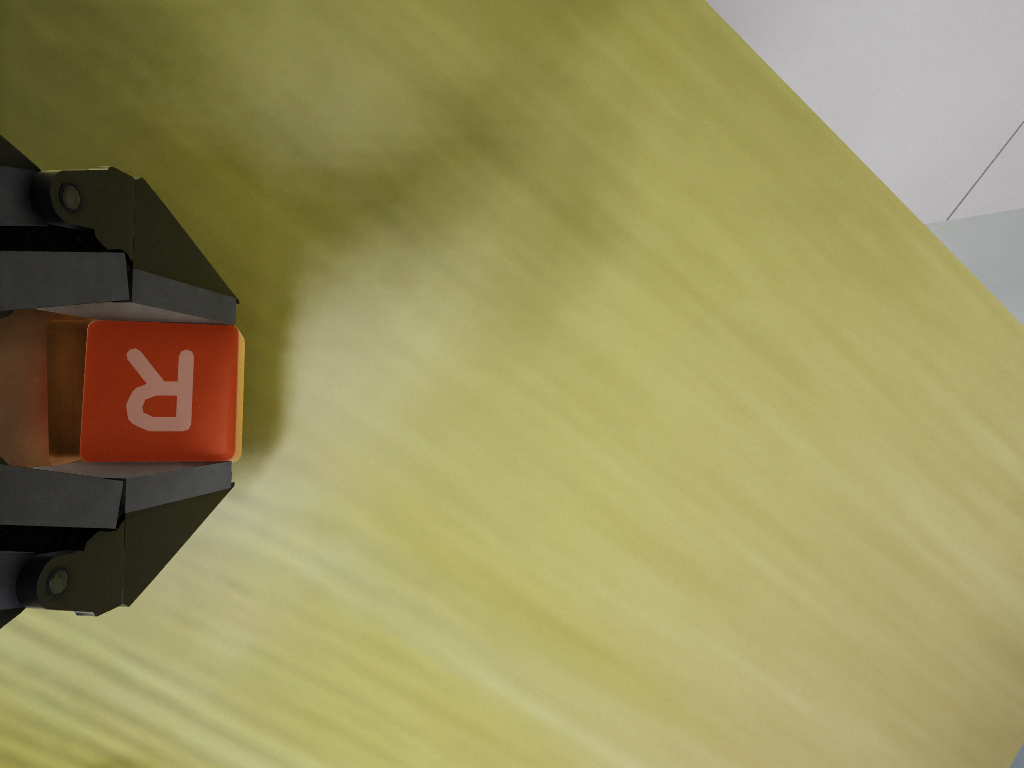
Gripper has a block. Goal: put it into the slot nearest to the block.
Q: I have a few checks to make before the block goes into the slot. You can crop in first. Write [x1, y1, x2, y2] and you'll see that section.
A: [0, 210, 370, 580]
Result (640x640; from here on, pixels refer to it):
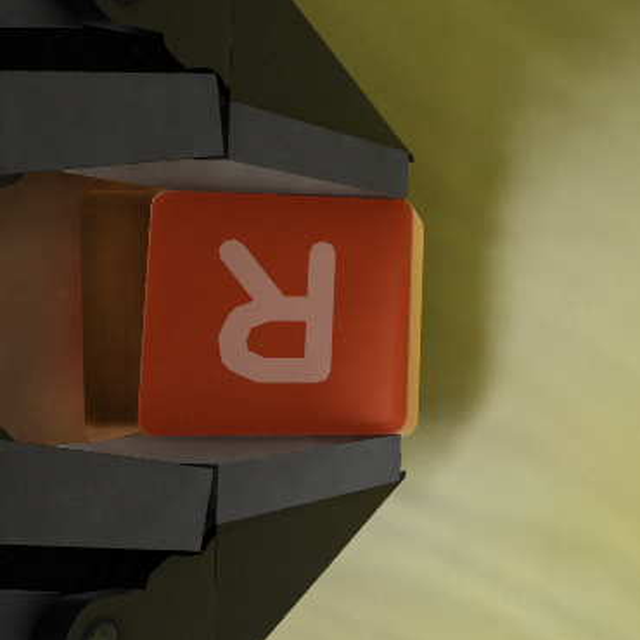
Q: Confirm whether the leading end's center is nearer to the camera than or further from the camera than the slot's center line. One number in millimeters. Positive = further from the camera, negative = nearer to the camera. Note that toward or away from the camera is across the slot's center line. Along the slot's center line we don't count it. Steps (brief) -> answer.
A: Leading end at (158, 317), slot at (122, 314)
Gap along the axis ≈ 6.8 mm
Pushed straight in, it lands at (106, 315)
Its miss has a component of 16.4 px nearer to the camera
Scale that way ≈ 4.96 px/mm
Offset = 16.4 / 4.96 = 3.3 mm
Final answer: -3.3
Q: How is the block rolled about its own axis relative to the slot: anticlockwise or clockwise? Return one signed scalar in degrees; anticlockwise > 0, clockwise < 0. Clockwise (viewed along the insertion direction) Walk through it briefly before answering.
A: Across its leading end, its midline runs from (151, 437) to (165, 200)
Matched to the slot, that would run from (160, 435) to (156, 197)
So it's rolled about 13° clockwise
Final answer: -13
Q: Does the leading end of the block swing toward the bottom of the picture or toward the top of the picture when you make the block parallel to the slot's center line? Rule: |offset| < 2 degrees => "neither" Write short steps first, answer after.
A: Leading end at (158, 317)
30 mm back along its center line: (407, 319)
If it were straight, that would be at (390, 323)
The difference has a component of 5.2 px toward the top of the picture
At about 7.61 px/mm, that's 5.2 / 7.61 = 0.7 mm
Its back end leans asin(0.7 / 30) = 1° that way, so its leading end points toward the bottom of the picture
Final answer: neither
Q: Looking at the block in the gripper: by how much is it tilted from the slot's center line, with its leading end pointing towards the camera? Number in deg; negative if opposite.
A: +15
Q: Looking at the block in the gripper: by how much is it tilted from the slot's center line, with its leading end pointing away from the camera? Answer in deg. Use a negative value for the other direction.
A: -15
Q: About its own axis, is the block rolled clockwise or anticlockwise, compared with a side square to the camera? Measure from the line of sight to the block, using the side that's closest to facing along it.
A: Clockwise
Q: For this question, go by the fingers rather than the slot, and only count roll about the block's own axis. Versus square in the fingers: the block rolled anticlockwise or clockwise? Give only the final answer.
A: Clockwise
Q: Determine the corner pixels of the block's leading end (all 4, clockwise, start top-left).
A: (147, 187), (182, 211), (169, 439), (131, 435)
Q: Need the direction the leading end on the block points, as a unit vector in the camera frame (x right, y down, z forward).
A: [-0.97, -0.01, -0.24]
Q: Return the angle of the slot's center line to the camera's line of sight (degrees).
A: 57
